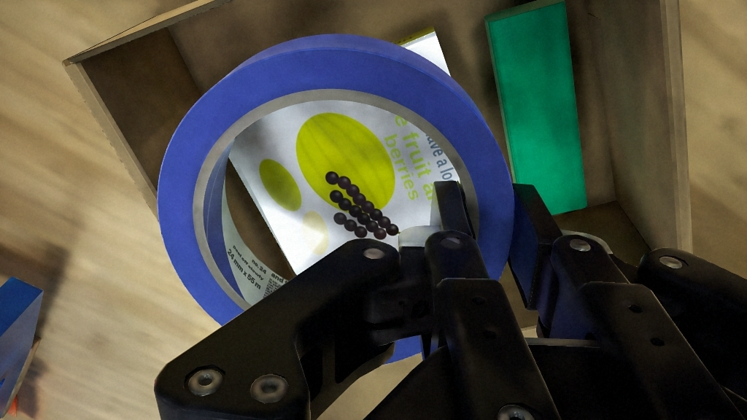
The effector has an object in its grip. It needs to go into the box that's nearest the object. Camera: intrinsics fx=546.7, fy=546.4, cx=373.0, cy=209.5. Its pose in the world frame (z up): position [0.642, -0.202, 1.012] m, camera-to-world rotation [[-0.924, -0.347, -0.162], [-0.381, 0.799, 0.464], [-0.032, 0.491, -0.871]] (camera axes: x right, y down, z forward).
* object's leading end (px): [342, 196]
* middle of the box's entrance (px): [411, 195]
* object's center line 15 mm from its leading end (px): [338, 216]
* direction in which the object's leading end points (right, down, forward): [0.02, -0.43, 0.90]
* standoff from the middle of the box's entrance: 4.2 mm
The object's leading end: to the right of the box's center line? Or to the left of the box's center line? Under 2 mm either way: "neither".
left
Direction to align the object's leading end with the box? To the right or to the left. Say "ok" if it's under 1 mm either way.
right
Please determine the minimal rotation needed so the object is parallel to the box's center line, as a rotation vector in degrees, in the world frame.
[-4, -1, 0]
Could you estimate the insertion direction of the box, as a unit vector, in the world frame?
[0.00, 0.00, -1.00]
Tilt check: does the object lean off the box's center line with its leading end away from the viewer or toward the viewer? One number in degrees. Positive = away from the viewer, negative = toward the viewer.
4
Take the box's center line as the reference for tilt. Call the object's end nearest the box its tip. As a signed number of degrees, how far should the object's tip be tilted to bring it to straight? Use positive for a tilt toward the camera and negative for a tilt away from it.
+4°
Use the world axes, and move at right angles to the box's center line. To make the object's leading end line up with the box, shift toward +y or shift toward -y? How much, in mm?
7.3 mm -y
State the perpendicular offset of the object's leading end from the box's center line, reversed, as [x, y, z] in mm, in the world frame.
[-21.6, -7.3, 0.0]
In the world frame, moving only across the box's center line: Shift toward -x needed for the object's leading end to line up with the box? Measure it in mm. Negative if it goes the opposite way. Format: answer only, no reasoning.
21.6
